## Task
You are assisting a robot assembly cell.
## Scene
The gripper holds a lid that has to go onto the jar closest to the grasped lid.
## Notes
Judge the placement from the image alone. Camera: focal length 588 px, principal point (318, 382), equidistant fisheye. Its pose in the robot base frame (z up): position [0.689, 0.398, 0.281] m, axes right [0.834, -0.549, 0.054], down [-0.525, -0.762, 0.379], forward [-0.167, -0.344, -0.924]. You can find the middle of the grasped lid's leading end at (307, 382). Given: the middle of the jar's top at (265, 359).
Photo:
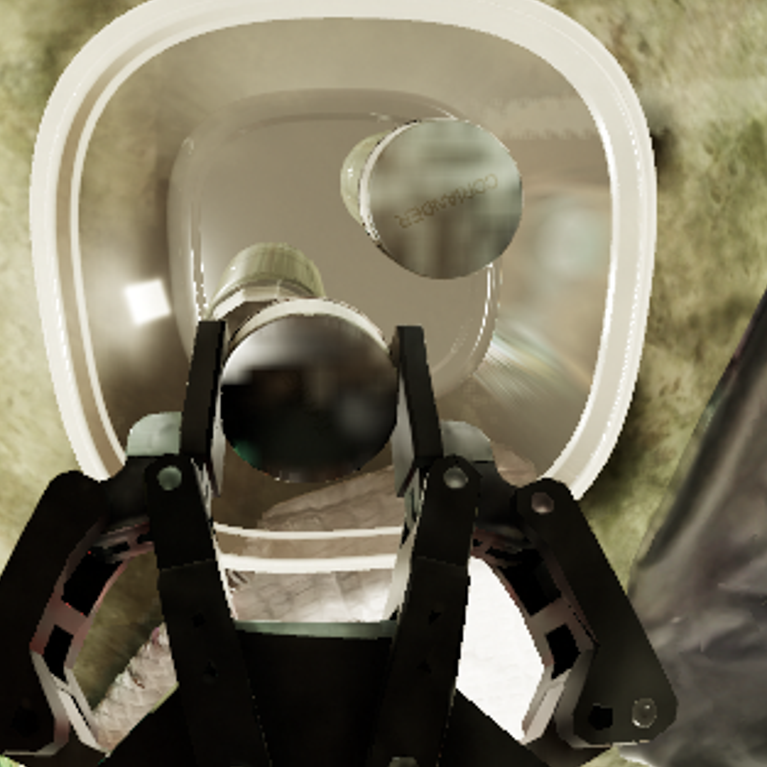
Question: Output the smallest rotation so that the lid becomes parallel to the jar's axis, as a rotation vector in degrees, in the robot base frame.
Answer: [2, 0, 0]
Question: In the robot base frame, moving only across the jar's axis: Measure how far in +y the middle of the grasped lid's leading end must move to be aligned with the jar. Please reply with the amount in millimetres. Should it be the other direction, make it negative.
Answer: 6
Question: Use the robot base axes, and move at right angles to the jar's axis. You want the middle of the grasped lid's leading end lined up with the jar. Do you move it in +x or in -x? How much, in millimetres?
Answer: -x, 9 mm
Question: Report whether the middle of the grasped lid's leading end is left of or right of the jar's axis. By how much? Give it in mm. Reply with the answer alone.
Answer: Right, 11 mm
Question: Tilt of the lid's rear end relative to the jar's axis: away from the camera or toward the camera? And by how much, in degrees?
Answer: Toward, 2 deg
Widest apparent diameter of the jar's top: 133 px
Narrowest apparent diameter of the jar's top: 124 px
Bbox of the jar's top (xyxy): [198, 294, 331, 419]
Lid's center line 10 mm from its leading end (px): (308, 397)
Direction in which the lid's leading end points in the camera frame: [-0.04, -0.35, 0.93]
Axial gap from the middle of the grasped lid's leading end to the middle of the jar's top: 17 mm
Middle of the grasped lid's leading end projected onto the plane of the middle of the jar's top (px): (305, 359)
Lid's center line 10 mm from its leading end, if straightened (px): (309, 398)
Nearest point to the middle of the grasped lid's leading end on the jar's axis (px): (263, 382)
